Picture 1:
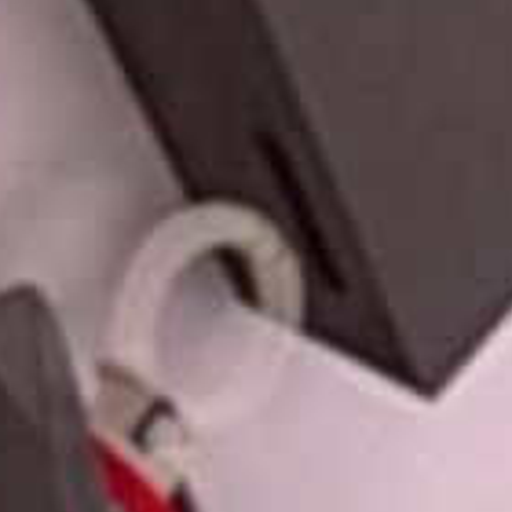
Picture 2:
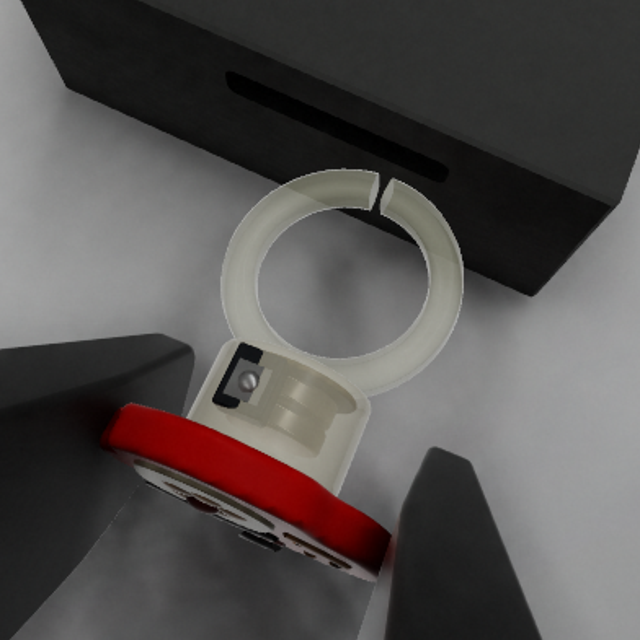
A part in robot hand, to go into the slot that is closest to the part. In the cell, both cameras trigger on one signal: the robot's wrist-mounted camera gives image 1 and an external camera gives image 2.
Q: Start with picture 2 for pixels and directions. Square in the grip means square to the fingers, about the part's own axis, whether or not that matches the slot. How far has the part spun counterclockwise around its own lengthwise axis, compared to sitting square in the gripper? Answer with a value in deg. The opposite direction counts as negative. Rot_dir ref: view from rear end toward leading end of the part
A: +1
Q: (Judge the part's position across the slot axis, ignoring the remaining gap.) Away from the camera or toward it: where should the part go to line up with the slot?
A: Toward it
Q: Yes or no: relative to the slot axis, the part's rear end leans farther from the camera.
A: No
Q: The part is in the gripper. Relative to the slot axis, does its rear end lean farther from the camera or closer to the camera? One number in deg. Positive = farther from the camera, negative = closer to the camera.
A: -5
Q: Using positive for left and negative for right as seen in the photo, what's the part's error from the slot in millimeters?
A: -6.9 mm
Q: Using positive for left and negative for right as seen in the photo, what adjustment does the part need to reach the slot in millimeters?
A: +6.9 mm
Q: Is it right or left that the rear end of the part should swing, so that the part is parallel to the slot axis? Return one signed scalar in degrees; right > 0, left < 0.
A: -1
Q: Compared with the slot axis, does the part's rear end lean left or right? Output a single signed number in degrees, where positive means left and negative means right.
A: -1
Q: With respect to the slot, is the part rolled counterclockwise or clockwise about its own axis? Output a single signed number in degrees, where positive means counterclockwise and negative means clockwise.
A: +8
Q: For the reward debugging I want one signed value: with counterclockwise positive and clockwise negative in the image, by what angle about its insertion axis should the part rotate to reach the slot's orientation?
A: -8°
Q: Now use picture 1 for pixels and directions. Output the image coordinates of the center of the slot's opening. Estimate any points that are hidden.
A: [301, 214]
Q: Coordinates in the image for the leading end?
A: [275, 238]
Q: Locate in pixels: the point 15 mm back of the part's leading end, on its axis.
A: [187, 349]
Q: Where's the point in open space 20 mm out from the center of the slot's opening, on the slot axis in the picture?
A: [163, 358]
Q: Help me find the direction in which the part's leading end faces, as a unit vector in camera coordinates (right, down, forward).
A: [0.57, -0.74, 0.36]
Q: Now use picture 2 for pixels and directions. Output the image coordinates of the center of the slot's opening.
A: [335, 127]
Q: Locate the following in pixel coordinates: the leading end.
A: [386, 181]
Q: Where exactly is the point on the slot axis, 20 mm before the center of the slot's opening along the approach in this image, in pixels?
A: [235, 312]
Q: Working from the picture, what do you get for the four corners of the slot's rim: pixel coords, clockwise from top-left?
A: [224, 67], [451, 167], [444, 185], [228, 90]
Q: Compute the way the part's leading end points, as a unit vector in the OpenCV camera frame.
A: [0.37, -0.80, 0.47]
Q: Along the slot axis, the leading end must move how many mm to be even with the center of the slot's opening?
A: 0.4 mm
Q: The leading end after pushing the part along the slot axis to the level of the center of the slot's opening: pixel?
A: [388, 177]
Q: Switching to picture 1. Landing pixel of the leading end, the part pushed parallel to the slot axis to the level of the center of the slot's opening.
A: [278, 235]
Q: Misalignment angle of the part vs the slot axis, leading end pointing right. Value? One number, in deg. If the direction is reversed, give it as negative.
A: -5
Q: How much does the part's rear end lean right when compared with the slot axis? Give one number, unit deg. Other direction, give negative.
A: +5
